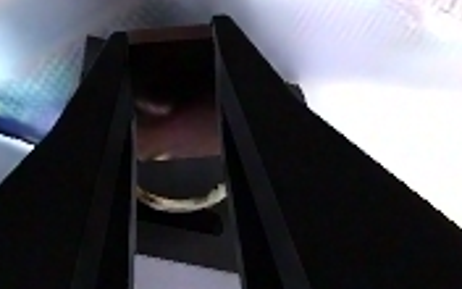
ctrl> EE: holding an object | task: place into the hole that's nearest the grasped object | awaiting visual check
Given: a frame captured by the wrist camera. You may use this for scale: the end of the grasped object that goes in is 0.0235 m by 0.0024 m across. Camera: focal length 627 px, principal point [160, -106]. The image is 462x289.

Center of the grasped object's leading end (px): [184, 210]
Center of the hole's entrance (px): [161, 212]
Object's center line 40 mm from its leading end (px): [172, 63]
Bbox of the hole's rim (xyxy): [98, 190, 223, 234]
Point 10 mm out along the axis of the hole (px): [175, 175]
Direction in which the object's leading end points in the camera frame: [0.07, 0.88, 0.47]
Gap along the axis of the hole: 3.0 mm
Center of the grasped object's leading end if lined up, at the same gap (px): [165, 201]
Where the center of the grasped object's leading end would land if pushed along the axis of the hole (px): [179, 220]
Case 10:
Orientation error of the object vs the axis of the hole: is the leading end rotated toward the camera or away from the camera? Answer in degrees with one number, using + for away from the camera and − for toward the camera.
15
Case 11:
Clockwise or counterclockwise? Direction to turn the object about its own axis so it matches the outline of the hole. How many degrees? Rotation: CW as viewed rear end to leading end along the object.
Clockwise, 1 degree
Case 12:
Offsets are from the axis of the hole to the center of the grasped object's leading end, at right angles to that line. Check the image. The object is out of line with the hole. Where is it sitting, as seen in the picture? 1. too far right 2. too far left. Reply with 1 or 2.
1
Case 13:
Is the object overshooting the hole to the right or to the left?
right
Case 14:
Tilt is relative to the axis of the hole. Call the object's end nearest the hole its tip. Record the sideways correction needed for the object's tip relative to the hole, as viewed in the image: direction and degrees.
Left, 17°
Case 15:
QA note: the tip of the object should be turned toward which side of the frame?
Left
